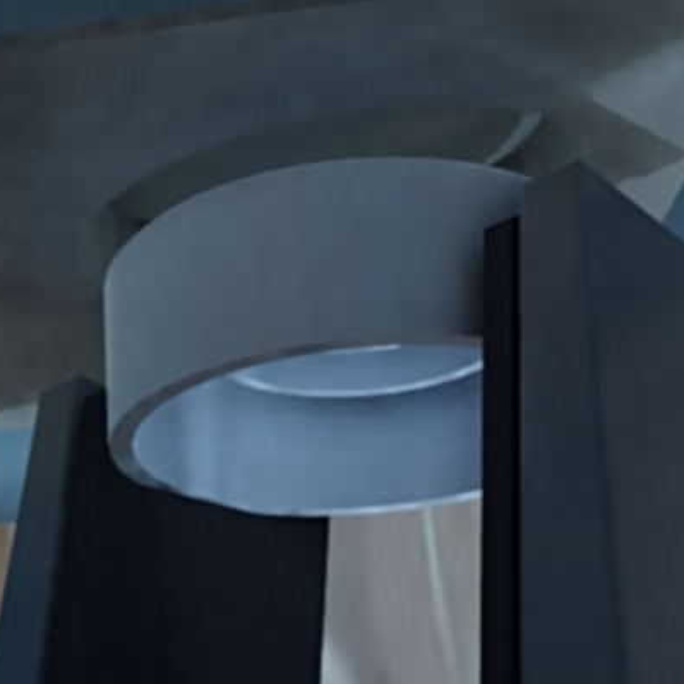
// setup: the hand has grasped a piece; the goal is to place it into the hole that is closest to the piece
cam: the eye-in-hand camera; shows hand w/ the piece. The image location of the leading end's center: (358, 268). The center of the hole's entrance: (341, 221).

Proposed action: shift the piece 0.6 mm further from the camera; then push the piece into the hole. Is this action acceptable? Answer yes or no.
No. That move goes the wrong way. Swing the piece's rear end 6° to the right and 5° further from the camera, pivoting on its leading end. Move the piece 0.6 mm nearer to the camera. Then slide it straight in.
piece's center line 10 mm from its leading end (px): (370, 406)
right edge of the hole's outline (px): (598, 170)
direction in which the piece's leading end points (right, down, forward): [-0.09, -0.92, 0.38]
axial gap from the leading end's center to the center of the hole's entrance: 3.4 mm
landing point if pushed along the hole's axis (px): (349, 222)
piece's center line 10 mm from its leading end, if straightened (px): (386, 408)
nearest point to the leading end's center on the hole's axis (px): (350, 267)
